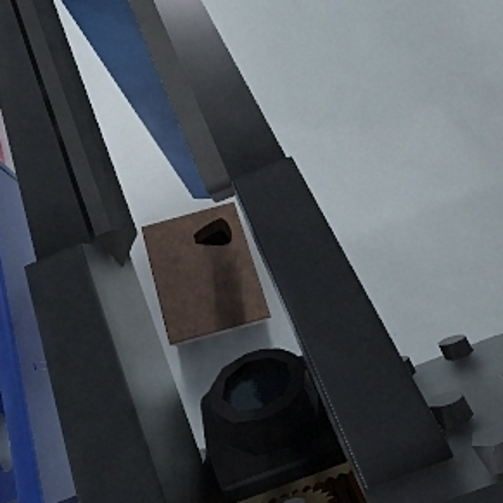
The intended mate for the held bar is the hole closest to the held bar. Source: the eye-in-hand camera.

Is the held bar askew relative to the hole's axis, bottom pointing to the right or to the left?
right
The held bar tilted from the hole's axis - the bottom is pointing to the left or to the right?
right
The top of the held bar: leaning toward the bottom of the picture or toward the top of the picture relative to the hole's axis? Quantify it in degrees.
down, 1 degree
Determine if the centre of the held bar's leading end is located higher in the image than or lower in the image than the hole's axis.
higher
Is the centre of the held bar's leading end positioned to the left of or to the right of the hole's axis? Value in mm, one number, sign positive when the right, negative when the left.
-1.8
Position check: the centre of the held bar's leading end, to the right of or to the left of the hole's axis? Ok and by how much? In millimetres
left, 1.8 mm
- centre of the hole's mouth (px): (212, 234)
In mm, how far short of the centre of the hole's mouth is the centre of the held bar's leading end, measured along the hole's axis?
Unclear when looking along the axis: probably 18 to 47 mm. A side view would help.
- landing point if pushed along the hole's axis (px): (207, 207)
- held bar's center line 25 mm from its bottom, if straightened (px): (205, 175)
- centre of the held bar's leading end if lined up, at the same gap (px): (212, 220)
